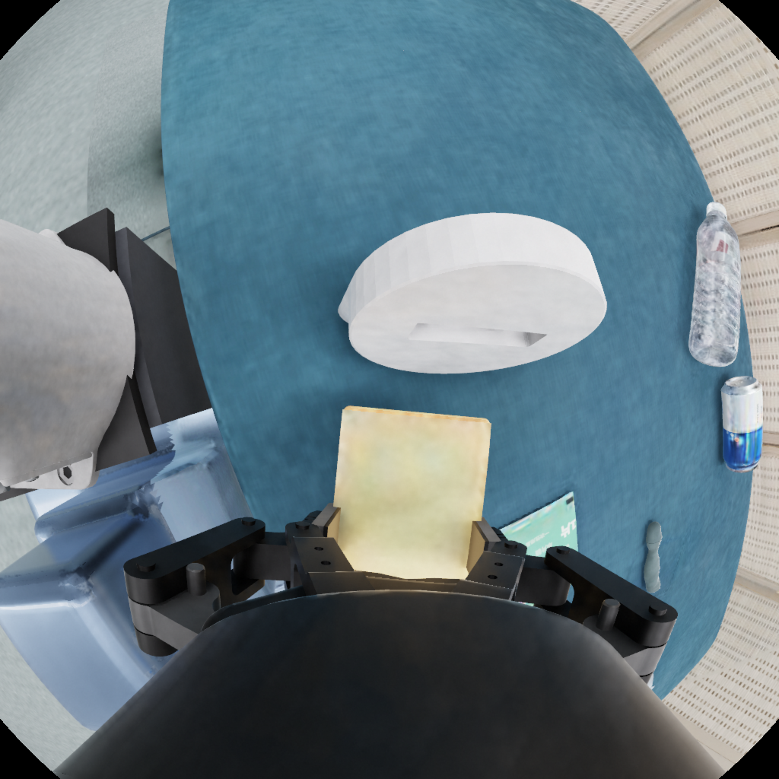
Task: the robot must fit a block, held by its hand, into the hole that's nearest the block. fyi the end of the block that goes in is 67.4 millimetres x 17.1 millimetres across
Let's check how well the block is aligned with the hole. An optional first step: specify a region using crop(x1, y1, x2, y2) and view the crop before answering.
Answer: crop(300, 230, 680, 610)
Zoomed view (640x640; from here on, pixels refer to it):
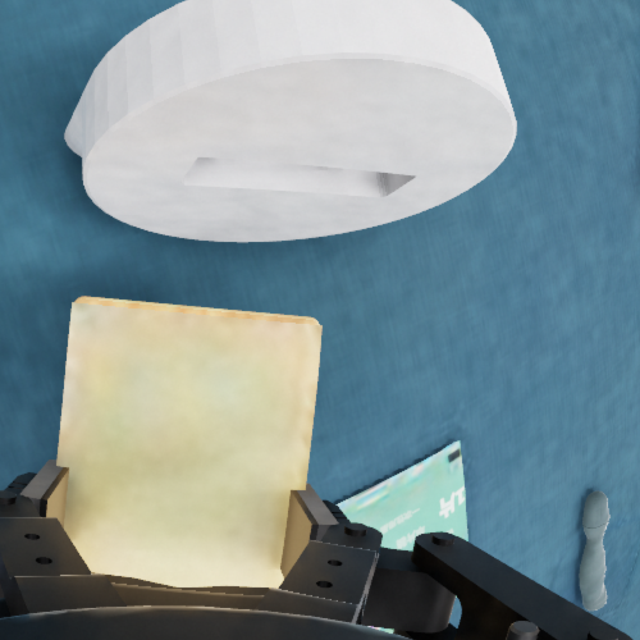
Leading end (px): [198, 305]
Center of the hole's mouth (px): [303, 179]
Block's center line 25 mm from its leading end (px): [189, 395]
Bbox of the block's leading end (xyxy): [76, 291, 320, 318]
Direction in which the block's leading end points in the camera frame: [0.10, -0.99, 0.12]
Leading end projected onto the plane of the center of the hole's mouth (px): [190, 196]

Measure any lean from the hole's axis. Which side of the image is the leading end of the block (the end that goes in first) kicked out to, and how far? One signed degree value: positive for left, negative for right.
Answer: -10°

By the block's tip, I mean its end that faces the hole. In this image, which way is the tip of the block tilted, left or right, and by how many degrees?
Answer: Right, 10 degrees

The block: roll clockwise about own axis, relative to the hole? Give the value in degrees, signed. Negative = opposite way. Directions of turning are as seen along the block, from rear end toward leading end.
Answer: -16

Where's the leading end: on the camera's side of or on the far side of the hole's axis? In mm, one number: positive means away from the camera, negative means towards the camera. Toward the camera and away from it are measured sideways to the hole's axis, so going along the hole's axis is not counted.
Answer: 4.2
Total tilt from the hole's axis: 11 deg
